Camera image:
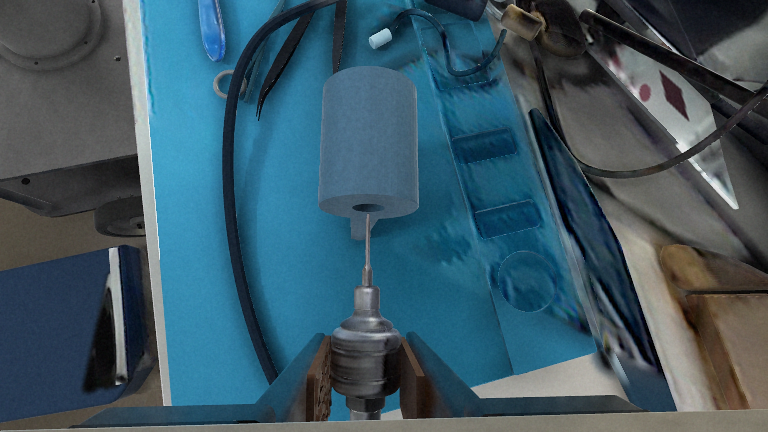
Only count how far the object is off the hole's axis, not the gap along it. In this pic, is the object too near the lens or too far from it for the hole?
Too near
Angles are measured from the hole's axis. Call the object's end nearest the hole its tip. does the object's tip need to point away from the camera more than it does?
yes
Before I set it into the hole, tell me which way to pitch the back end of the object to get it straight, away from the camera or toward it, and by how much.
Toward the camera by 8°
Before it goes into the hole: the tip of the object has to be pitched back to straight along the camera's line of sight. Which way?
Away from the lens
